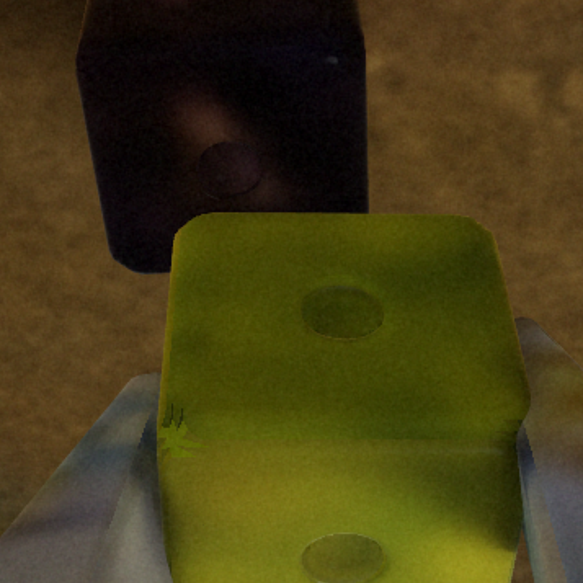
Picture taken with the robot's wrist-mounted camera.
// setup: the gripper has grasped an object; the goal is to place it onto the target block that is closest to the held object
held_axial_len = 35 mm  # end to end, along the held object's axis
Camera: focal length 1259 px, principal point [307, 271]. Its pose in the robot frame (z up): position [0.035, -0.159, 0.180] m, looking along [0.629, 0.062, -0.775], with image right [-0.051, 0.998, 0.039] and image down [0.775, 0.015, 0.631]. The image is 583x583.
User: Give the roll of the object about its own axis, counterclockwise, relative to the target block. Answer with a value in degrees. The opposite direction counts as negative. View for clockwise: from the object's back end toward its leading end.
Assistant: -4
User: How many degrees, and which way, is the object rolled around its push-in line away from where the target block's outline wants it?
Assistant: 4° clockwise.
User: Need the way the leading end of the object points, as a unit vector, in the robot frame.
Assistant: [-0.01, 0.01, -1.00]
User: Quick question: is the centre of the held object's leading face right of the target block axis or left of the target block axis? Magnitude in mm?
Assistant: Right, 11.5 mm
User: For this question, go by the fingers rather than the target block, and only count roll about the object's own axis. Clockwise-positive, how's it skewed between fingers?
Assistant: +12°
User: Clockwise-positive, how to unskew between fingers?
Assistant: -12°
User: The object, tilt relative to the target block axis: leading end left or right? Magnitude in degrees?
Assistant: Right, 1°
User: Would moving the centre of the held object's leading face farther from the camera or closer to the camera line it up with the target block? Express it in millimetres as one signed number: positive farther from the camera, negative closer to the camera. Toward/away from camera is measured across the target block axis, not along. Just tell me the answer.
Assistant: -8.2
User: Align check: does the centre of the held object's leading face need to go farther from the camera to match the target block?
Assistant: No
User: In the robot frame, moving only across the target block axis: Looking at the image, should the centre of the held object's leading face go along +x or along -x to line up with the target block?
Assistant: -x
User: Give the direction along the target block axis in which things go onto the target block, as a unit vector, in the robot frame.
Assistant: [0.00, 0.00, -1.00]
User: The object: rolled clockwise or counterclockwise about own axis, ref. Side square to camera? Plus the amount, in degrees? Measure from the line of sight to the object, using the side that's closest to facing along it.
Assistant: Clockwise, 5°
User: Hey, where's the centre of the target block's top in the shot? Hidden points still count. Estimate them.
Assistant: [230, 170]
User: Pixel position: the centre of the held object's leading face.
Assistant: [328, 321]
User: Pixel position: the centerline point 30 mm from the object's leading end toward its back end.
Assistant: [340, 520]
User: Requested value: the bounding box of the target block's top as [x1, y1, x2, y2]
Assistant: [74, 43, 366, 281]
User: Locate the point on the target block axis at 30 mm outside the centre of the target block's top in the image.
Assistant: [227, 327]
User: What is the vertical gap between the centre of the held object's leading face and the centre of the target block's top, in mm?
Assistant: 20.3 mm
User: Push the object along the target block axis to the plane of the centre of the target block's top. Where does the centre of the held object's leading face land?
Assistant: [320, 219]
